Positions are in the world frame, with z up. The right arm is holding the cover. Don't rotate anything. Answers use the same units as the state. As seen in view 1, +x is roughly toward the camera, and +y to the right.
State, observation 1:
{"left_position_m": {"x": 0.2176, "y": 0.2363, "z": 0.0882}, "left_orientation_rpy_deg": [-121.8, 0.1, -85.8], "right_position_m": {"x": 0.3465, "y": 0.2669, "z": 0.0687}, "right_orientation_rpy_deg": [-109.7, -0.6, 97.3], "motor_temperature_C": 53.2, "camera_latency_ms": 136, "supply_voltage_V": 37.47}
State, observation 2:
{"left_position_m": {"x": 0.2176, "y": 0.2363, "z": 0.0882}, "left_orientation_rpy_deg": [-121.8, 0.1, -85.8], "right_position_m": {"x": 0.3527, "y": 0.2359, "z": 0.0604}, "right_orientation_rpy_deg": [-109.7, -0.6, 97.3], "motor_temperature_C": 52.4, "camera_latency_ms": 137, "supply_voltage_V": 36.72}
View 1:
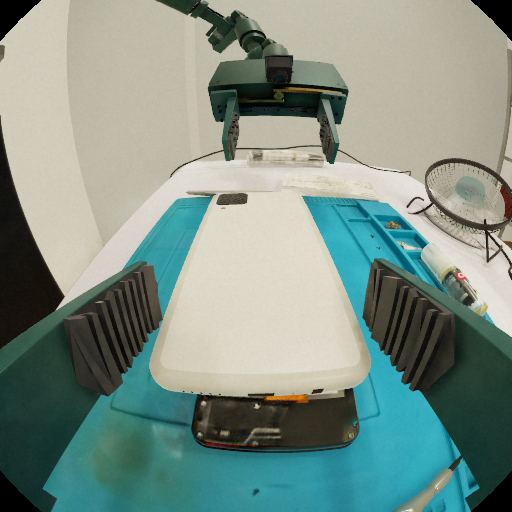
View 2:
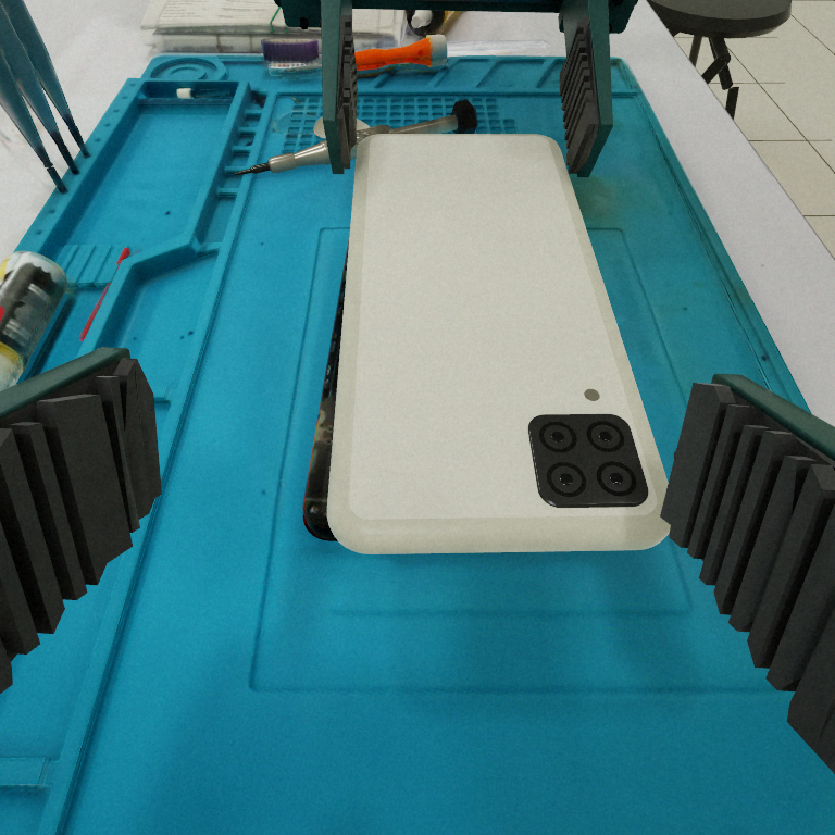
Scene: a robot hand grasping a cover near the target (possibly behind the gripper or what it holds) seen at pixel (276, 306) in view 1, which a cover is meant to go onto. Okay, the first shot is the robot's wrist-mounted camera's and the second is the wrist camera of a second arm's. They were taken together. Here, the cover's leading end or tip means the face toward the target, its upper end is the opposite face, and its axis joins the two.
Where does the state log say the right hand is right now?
{"x": 0.3527, "y": 0.2359, "z": 0.0604}
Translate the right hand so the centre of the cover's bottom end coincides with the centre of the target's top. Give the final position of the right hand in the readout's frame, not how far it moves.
{"x": 0.3672, "y": 0.2487, "z": 0.0310}
